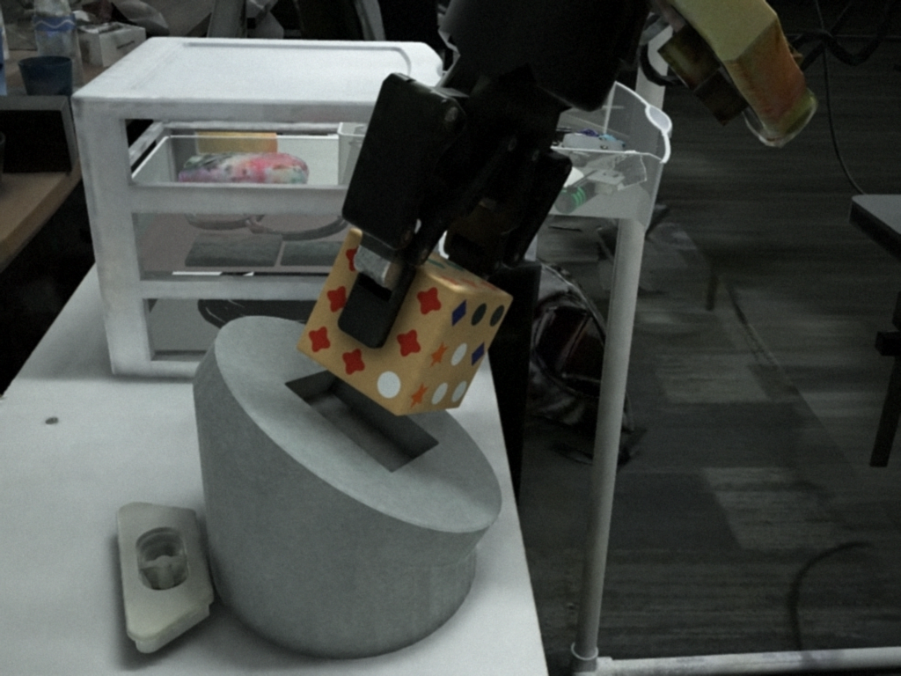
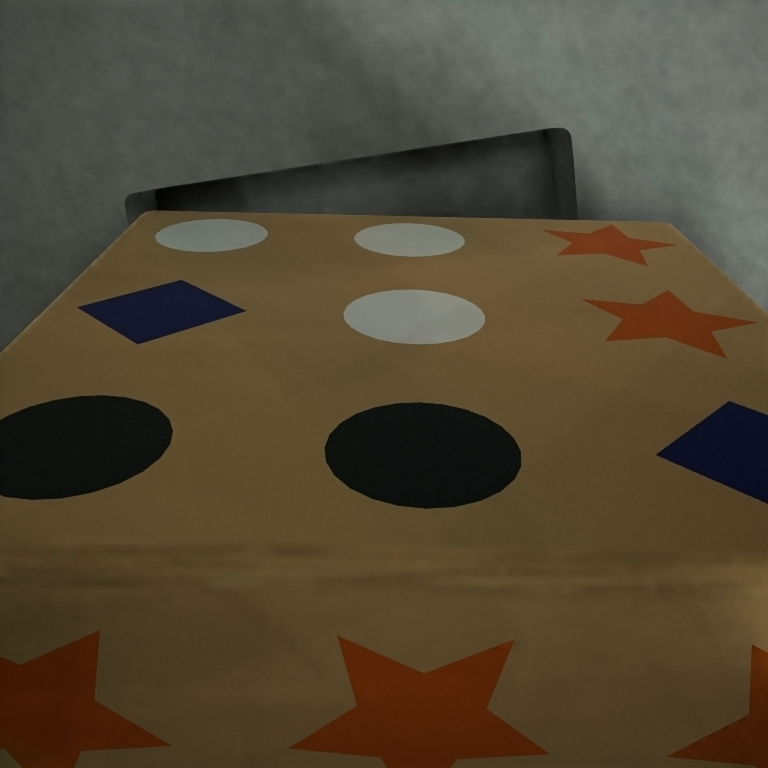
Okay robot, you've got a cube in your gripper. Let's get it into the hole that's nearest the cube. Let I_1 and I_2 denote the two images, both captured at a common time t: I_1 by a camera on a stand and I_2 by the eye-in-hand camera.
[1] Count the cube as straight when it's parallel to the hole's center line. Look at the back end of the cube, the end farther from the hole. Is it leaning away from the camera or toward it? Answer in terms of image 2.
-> Away
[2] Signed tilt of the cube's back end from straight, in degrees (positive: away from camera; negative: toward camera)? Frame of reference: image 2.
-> +9°
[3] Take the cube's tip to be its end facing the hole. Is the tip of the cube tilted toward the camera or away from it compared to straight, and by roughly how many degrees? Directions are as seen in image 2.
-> Toward the camera, 9°
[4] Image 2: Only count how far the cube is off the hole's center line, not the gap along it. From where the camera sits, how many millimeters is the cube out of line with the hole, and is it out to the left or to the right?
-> 2.7 mm, to the right
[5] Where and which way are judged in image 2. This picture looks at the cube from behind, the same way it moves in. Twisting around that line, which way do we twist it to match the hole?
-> Counterclockwise.
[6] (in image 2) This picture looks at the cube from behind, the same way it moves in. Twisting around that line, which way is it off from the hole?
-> Clockwise.
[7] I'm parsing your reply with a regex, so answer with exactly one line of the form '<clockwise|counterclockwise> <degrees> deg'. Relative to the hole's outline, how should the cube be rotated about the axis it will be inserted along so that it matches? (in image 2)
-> counterclockwise 10 deg
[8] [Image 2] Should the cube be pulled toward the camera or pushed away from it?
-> pulled
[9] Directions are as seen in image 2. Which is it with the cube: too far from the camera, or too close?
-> Too far from the camera, 3.0 mm.
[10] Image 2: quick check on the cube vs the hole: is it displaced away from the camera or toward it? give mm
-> away from the camera, 3.0 mm
